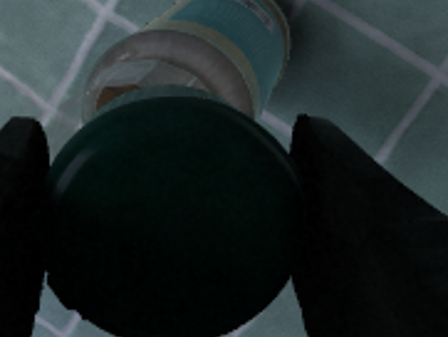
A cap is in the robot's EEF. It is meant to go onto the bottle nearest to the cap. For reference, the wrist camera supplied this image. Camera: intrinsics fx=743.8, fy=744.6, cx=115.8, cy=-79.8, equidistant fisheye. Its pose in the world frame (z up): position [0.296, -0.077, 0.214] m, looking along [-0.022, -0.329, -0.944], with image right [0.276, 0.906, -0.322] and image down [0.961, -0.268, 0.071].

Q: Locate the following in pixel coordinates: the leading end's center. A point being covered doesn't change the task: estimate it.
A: (168, 183)

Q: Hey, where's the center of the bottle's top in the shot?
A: (127, 161)

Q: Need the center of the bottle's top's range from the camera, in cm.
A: 13.2 cm

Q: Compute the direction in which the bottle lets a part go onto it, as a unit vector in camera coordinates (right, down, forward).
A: [0.32, -0.07, 0.94]

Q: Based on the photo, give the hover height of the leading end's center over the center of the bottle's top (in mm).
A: 8

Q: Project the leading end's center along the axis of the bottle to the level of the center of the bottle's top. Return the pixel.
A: (180, 164)

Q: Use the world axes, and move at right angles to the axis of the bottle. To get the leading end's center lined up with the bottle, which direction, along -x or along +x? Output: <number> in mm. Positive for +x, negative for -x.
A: -2

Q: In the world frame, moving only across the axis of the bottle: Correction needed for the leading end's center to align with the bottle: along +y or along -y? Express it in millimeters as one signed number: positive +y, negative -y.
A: -9

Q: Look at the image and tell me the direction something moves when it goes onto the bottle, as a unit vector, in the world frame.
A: [0.00, 0.00, -1.00]

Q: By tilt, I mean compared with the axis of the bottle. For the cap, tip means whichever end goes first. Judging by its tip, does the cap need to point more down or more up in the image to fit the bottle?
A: up

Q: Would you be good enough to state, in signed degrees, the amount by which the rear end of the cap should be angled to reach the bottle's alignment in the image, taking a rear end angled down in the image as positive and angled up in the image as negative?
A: +6°

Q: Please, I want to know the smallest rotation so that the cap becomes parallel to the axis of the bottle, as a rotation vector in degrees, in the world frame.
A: [16, 2, 0]

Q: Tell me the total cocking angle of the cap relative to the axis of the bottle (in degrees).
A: 16
